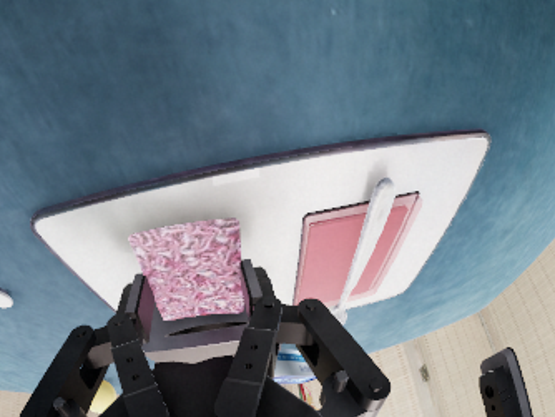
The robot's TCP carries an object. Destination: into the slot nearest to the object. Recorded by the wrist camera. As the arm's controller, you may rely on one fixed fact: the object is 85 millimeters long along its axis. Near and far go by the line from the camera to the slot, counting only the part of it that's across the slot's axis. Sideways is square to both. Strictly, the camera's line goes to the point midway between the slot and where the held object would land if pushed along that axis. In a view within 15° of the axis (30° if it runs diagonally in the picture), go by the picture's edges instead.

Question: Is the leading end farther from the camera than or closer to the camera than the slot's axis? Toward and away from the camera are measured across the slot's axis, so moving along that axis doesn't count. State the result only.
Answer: farther

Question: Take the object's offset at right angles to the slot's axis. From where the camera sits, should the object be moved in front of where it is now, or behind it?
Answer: in front

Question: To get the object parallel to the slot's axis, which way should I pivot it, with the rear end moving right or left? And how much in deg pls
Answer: left, 8°

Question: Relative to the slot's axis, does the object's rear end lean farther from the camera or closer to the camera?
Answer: farther

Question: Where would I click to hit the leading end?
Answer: [203, 316]

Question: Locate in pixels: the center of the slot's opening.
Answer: [206, 327]

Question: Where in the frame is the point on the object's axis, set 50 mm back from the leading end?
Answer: [192, 271]

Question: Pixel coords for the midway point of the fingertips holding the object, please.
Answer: [195, 282]

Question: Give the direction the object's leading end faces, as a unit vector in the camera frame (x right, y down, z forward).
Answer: [0.11, 0.71, 0.70]

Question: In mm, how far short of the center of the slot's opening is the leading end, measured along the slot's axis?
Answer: Hard to tell from this far: about 5 to 28 mm. A closer look would help.

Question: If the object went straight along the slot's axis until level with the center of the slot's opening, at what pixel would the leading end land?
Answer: [206, 321]
